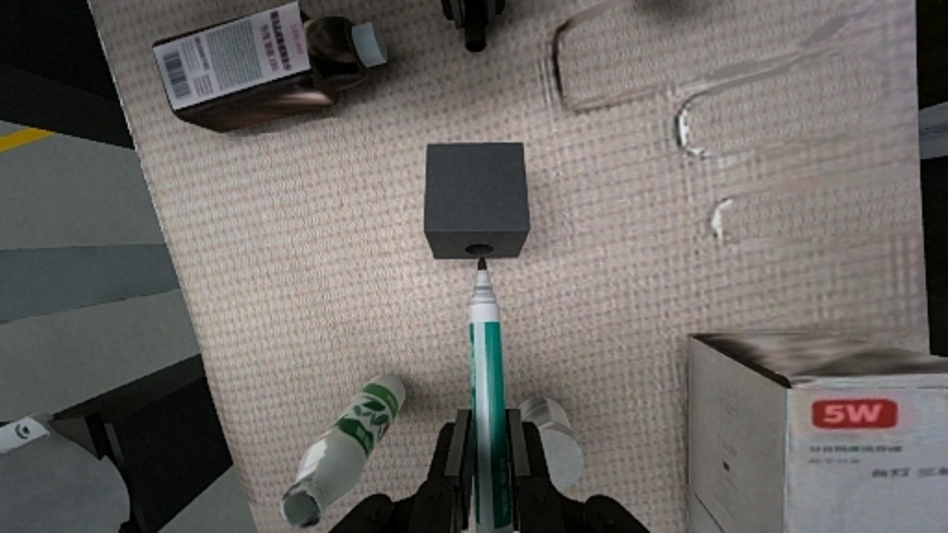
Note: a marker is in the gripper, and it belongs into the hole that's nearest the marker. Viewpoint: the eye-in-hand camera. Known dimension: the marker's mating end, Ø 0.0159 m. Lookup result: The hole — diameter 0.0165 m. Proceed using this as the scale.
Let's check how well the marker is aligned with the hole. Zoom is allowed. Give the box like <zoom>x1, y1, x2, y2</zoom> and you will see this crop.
<zoom>420, 170, 610, 360</zoom>
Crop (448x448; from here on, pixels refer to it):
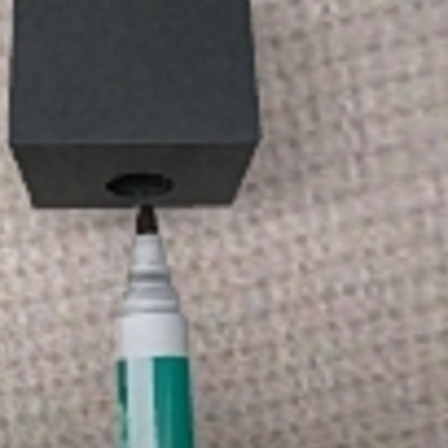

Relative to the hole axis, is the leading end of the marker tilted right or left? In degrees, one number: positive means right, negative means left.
-1

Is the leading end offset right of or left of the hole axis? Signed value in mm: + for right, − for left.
1

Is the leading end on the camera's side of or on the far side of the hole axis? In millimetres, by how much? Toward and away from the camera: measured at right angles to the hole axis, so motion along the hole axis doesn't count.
Unclear from this view: probably between 16 mm to the camera's side and 4 mm to the camera's side. A closer look or another angle would help.

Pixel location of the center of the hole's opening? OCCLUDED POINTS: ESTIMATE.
(140, 186)

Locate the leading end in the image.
(145, 203)

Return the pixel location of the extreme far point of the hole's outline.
(140, 197)

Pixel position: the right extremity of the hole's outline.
(174, 185)

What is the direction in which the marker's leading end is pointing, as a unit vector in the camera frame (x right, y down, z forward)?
[-0.04, -0.96, 0.29]

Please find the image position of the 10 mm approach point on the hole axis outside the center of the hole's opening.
(141, 224)

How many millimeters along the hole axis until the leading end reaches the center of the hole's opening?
7 mm

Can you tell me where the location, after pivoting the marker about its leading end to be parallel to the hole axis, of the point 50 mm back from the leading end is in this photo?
(152, 428)

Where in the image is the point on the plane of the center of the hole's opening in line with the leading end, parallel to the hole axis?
(144, 175)
